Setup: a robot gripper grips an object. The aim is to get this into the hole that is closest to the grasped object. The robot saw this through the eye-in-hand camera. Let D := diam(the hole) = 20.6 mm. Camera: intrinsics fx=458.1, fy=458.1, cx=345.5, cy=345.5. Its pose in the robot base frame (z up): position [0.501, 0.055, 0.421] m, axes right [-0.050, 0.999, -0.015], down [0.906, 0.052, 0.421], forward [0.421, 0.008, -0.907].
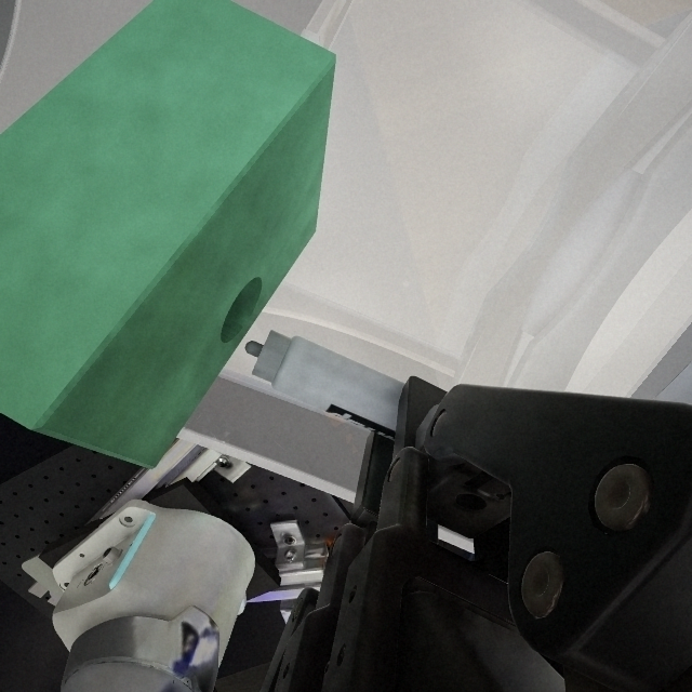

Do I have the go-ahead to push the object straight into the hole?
No. Tilt the object's tail end 5° down in the image and 11° toward the camera, pivoting on its leading end. Move the object 8 mm up in the image and 8 mm toward the camera. Then push it straight in.
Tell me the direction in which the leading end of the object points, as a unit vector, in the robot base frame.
[-0.38, -0.92, -0.03]
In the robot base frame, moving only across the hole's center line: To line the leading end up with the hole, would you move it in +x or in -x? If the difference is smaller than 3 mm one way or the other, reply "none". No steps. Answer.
-x
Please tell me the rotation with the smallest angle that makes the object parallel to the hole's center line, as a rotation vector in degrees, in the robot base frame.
[11, -4, 0]
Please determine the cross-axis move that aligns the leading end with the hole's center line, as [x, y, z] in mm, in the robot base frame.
[-10.5, 3.4, 3.5]
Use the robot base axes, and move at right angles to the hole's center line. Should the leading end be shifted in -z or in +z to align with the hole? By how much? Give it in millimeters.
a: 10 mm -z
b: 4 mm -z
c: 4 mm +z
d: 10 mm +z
c
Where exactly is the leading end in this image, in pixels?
[245, 344]
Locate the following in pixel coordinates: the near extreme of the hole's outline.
[232, 303]
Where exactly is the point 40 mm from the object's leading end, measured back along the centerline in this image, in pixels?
[368, 398]
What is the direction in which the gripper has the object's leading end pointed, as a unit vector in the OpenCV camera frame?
[-0.90, -0.41, -0.14]
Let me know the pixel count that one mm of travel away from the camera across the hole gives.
1.0
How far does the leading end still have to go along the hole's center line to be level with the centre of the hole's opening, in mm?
4 mm
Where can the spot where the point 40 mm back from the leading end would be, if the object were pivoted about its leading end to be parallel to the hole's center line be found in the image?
[365, 411]
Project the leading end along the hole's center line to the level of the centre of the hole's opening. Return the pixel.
[235, 338]
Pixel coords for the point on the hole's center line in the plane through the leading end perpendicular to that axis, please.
[253, 316]
